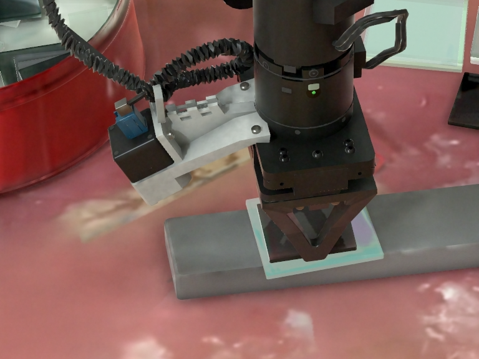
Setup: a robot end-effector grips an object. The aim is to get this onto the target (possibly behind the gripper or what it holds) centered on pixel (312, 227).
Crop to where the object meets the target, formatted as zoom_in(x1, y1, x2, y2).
zoom_in(170, 89, 440, 359)
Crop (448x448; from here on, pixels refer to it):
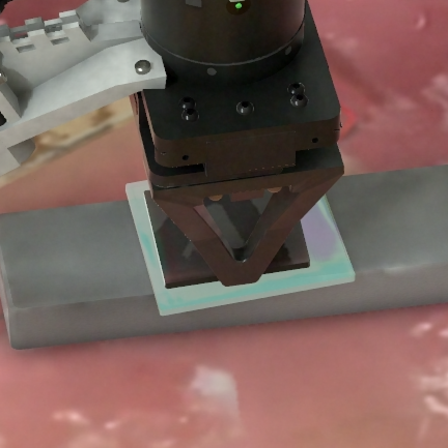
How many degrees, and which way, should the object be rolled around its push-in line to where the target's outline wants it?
2.5° counterclockwise.
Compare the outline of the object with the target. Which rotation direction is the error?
Clockwise
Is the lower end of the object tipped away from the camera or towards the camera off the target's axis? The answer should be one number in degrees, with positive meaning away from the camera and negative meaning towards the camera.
-0.5
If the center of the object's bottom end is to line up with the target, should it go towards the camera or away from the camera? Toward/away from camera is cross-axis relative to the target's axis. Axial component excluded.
Away
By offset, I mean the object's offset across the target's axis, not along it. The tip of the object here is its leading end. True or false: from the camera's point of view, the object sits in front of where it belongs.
True
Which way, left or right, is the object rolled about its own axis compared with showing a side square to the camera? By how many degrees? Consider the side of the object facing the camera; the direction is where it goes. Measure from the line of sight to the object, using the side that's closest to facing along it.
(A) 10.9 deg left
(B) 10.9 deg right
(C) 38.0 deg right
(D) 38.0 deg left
B
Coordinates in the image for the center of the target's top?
(236, 229)
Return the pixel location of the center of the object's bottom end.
(227, 231)
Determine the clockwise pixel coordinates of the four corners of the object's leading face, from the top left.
(142, 196), (287, 175), (315, 267), (165, 289)
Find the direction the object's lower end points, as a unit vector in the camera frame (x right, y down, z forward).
[0.03, 0.72, 0.69]
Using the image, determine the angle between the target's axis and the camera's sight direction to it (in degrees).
44.2 deg
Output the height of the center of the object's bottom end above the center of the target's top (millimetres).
11.1 mm
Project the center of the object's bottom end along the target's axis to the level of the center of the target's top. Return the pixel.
(227, 252)
